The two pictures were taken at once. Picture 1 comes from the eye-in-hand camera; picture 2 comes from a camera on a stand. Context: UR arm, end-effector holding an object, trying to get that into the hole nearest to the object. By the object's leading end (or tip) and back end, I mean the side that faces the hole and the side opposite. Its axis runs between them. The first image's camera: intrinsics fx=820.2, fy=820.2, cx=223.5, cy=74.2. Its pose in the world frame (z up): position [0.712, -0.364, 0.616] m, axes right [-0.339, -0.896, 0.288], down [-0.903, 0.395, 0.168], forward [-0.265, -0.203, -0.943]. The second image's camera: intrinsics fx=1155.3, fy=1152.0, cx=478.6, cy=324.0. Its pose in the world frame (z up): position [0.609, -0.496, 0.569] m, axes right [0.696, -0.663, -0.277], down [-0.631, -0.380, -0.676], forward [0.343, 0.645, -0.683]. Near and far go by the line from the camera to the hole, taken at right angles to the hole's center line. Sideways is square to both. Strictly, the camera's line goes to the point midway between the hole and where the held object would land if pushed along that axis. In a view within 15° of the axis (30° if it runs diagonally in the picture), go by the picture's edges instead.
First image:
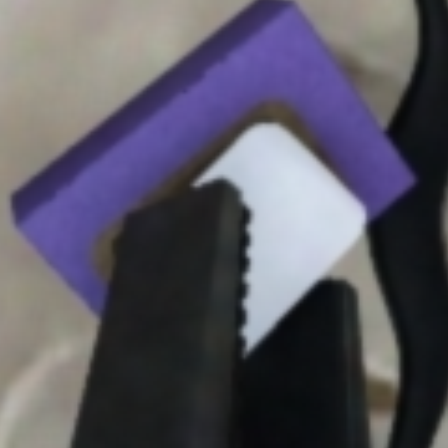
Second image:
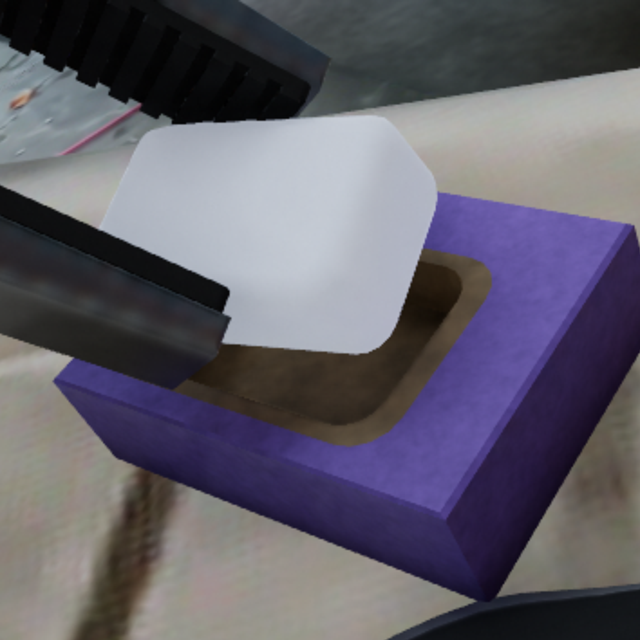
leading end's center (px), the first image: (223, 224)
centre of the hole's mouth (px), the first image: (227, 227)
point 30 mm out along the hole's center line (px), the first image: (283, 293)
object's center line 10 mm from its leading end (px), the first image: (248, 255)
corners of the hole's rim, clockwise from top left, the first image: (99, 247), (270, 106), (345, 208), (184, 345)
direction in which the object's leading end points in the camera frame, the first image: [-0.42, -0.38, 0.83]
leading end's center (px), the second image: (293, 264)
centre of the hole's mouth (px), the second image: (295, 317)
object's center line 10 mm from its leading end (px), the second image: (248, 222)
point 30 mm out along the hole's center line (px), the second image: (191, 133)
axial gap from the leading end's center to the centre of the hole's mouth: 5.9 mm
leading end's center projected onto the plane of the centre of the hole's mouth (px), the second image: (310, 296)
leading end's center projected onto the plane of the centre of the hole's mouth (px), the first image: (214, 214)
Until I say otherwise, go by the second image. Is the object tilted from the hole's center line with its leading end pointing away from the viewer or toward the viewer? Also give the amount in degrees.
8° away
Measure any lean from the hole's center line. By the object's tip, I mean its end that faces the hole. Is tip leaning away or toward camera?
away
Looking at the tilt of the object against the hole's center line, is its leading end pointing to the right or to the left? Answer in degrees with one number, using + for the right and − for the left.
14
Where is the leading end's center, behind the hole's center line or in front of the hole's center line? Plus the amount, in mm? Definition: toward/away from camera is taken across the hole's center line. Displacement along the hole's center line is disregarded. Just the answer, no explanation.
2.3 mm behind
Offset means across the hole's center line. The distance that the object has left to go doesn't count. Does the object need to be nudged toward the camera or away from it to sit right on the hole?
Toward it
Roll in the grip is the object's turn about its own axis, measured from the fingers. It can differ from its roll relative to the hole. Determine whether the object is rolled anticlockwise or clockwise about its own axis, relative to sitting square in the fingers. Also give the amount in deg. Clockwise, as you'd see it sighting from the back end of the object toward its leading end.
1° clockwise
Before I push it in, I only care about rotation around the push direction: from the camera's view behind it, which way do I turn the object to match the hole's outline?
Clockwise
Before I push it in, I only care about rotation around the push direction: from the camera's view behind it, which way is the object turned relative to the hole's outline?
Counterclockwise
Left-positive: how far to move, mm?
3.0 mm
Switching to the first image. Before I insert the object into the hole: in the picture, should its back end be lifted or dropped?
Lifted
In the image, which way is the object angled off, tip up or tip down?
Tip up
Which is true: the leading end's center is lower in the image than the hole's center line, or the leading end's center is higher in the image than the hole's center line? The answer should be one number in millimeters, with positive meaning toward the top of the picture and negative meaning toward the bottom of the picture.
2.9
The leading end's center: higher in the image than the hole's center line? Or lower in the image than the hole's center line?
higher
